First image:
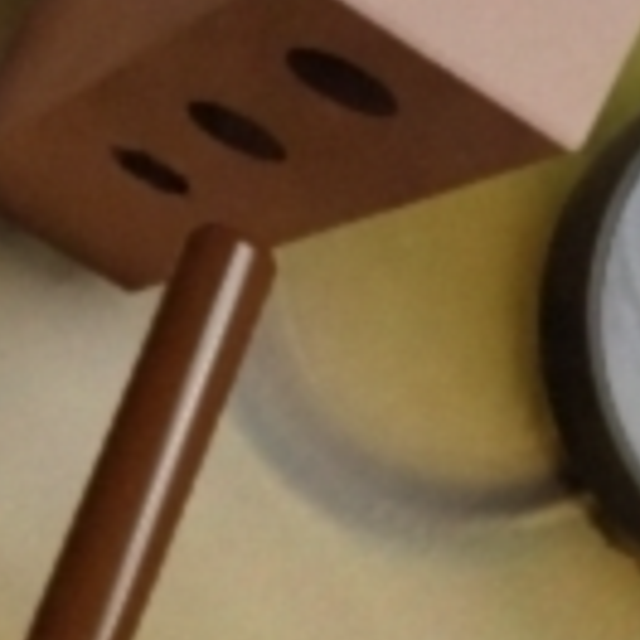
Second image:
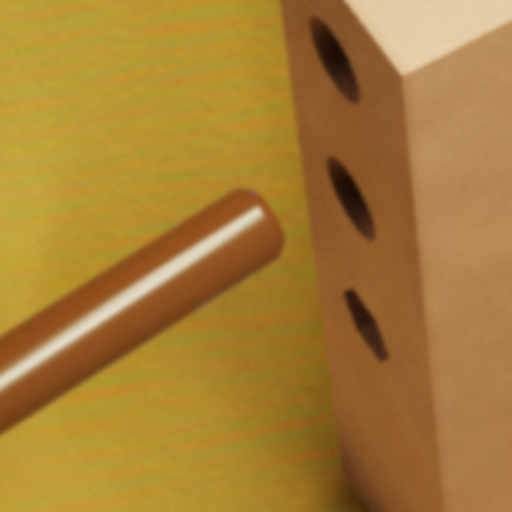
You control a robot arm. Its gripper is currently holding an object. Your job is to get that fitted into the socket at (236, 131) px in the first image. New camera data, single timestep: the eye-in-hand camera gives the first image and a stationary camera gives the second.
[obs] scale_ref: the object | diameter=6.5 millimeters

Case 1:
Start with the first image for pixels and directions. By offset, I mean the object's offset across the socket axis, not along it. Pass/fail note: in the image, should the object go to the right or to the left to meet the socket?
To the left

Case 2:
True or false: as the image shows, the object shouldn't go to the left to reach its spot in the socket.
False

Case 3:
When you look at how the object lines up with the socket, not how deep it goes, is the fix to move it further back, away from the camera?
Yes

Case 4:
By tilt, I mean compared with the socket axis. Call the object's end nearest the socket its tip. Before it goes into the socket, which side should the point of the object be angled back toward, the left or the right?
It should be angled back toward the right.

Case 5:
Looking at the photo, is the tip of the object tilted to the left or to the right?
To the left.
